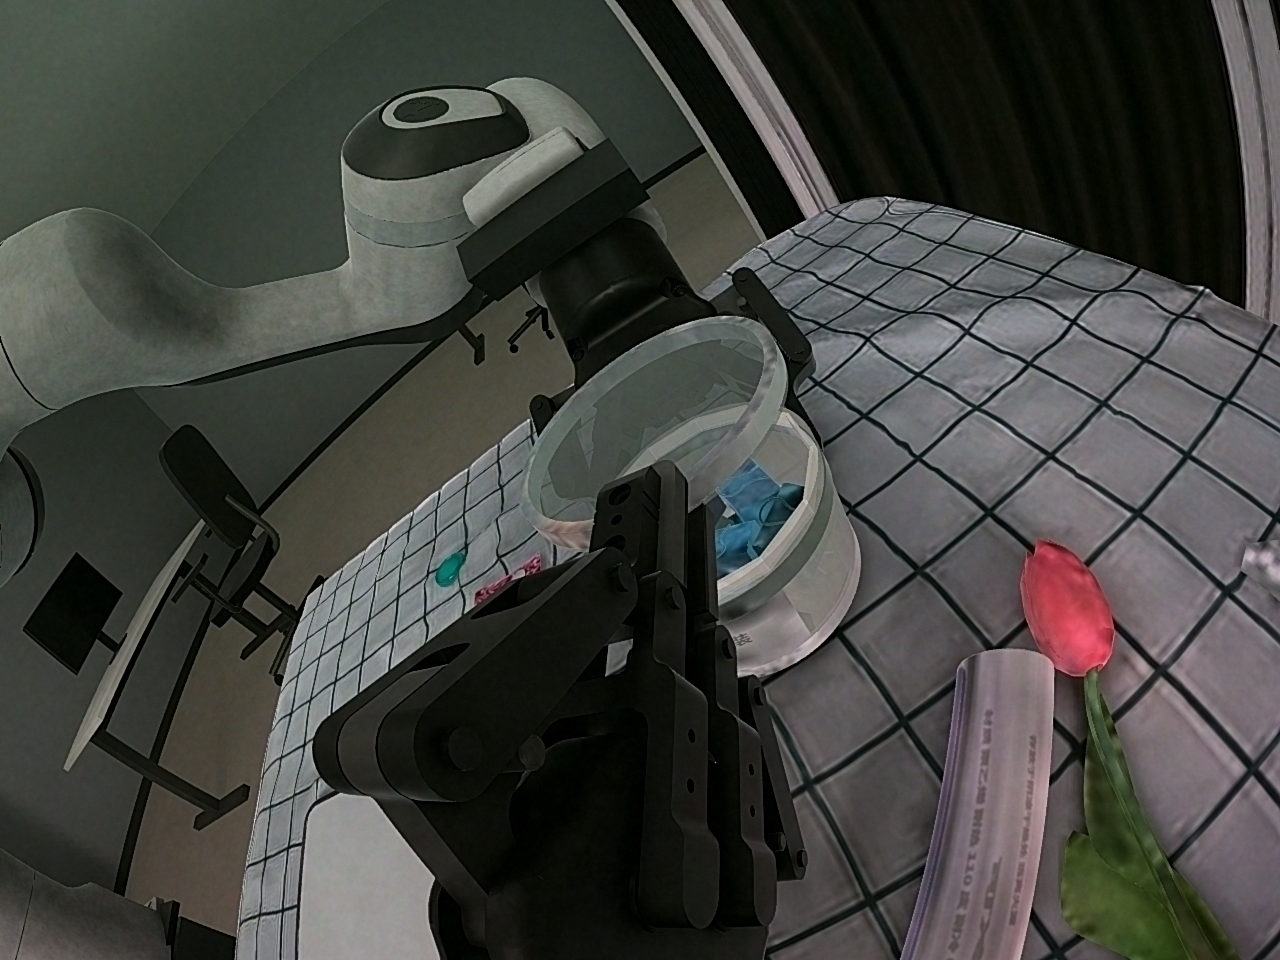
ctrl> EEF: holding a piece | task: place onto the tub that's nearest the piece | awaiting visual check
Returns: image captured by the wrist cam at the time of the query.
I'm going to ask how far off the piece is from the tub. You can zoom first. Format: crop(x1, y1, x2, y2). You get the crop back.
crop(520, 250, 950, 680)
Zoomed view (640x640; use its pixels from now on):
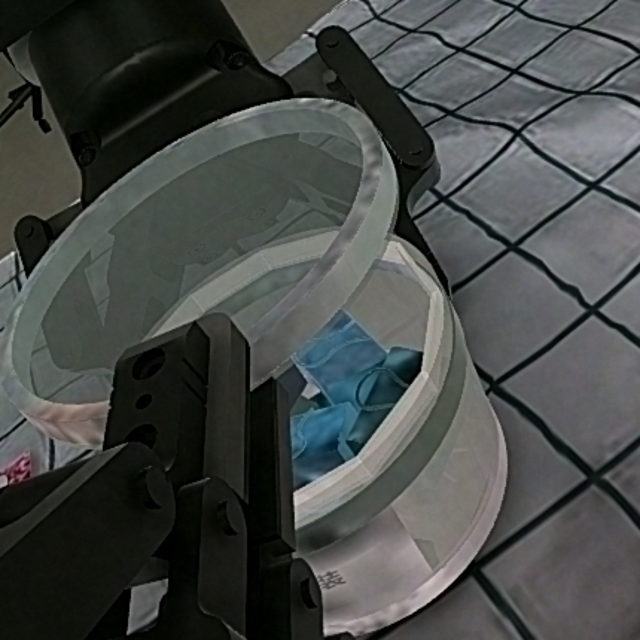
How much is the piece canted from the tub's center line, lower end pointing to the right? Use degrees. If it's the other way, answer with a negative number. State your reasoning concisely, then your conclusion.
Lower end at (195, 269)
10 mm back along its center line: (171, 237)
If it were straight, that would be at (171, 238)
The difference has a component of 0.2 px to the left
At about 4.47 px/mm, that's 0.2 / 4.47 = 0.0 mm
Its tail end leans asin(0.0 / 10) = 0° that way
So: 0
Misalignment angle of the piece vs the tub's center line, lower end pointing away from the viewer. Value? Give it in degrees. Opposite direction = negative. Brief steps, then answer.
If it were straight, the piece would be seen about 61° from end-on
It's seen about 61° from end-on
Its tail end leans 61 - 61 = 0°
So: 0
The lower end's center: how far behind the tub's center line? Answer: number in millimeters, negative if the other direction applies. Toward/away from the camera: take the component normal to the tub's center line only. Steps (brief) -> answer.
Lower end at (195, 269), tub at (263, 360)
Gap along the axis ≈ 33.9 mm
Pushed straight on, it lands at (266, 362)
Its miss has a component of 3.2 px toward the viewer
Scale that way ≈ 2.4 px/mm
Offset = 3.2 / 2.4 = 1.3 mm
So: -1.3
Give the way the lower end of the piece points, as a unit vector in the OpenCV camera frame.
[0.54, 0.65, 0.53]
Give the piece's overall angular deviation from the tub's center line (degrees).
1
